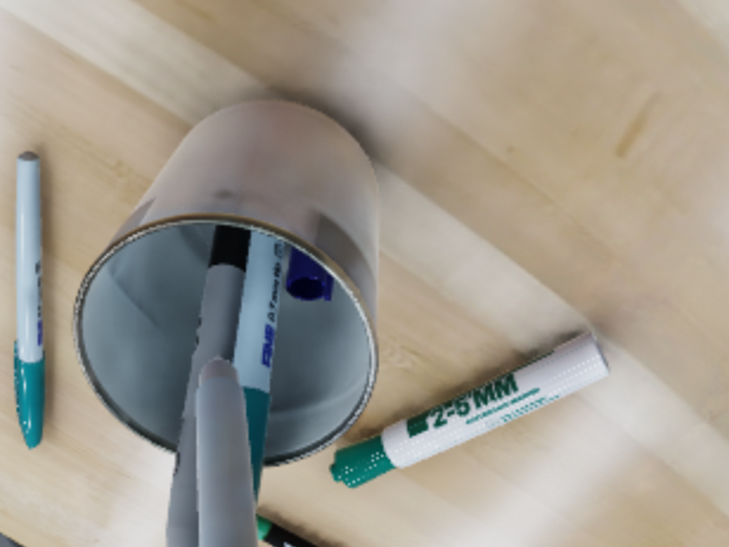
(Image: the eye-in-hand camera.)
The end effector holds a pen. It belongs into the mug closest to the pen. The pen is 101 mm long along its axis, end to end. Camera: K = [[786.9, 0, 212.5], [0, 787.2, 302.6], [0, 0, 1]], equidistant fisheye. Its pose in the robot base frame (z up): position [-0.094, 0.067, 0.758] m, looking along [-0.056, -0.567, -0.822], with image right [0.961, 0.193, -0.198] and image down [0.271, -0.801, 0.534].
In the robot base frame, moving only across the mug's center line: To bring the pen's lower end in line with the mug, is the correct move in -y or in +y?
-y
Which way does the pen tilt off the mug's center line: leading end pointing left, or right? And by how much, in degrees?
left, 12 degrees
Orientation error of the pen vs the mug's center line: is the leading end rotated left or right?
left
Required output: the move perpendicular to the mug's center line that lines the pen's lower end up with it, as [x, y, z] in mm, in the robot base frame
[0.5, -5.0, 0.0]
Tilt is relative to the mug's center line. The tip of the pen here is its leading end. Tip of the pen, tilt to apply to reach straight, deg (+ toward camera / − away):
5°
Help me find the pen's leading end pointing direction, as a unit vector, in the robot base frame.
[-0.22, -0.07, -0.97]
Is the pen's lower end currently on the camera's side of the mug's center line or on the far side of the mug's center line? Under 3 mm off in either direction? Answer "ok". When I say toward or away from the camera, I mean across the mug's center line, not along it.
camera's side
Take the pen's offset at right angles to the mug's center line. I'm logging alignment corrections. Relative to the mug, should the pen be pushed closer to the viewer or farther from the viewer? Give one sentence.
It should be pushed farther from the viewer.
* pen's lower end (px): x=217, y=355
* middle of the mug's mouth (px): x=220, y=358
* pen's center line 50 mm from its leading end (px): x=227, y=518
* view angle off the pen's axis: 36 degrees
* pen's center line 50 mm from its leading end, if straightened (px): x=163, y=518
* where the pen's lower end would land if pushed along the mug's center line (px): x=222, y=341
